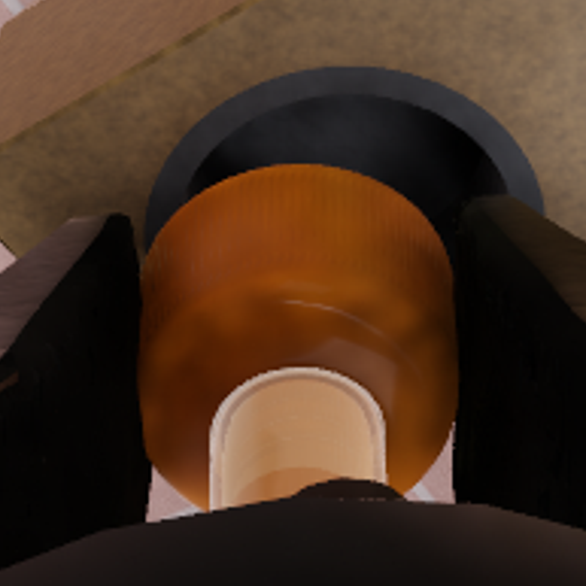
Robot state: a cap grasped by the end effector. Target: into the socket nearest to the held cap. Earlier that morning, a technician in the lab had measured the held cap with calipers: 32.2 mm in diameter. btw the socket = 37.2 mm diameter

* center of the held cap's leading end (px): [297, 294]
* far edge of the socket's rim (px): [349, 376]
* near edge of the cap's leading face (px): [293, 157]
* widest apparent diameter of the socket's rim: 341 px
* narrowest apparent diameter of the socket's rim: 281 px
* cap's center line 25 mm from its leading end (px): [296, 454]
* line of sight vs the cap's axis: 34°
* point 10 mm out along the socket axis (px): [350, 298]
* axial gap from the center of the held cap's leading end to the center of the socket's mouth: 9.3 mm
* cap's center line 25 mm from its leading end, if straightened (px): [297, 463]
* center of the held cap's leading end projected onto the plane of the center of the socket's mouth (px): [297, 243]
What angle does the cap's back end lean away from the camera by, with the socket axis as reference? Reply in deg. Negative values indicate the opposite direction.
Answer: -3
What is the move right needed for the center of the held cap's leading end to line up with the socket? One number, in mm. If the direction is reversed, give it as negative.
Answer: 5.4
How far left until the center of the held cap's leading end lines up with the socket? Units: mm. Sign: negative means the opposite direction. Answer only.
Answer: -5.4
